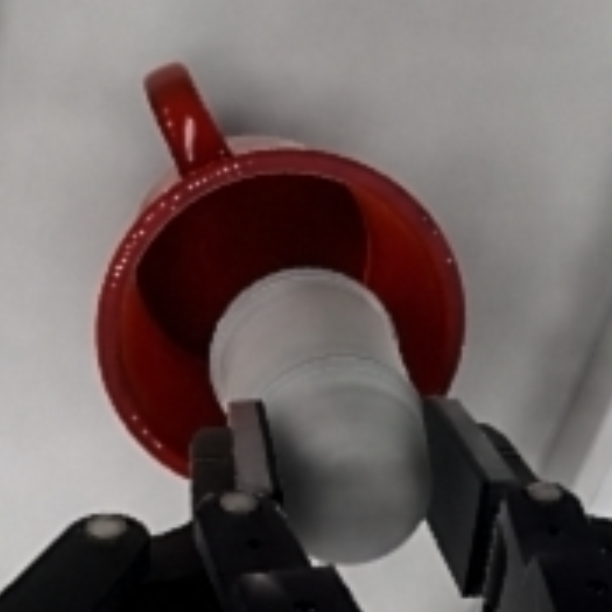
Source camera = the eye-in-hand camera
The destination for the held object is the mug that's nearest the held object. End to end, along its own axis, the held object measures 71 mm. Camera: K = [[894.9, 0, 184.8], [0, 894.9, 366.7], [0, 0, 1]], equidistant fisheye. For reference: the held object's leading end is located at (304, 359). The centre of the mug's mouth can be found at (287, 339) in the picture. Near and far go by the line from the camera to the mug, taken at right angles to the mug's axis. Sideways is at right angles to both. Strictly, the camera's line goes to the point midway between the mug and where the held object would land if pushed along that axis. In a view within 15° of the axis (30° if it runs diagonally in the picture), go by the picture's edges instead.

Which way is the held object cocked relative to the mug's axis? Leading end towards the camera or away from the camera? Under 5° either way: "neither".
neither

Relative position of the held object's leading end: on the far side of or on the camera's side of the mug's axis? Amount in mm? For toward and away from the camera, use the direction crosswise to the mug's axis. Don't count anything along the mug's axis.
5.4 mm to the far side

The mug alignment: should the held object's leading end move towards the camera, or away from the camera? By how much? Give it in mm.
5.4 mm towards

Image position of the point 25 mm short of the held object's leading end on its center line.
(320, 400)

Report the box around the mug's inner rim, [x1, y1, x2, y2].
[116, 172, 451, 486]

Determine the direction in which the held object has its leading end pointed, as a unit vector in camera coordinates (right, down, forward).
[-0.02, -0.36, 0.93]

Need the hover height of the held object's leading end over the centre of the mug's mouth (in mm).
2.4

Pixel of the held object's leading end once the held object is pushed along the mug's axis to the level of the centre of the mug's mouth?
(302, 355)
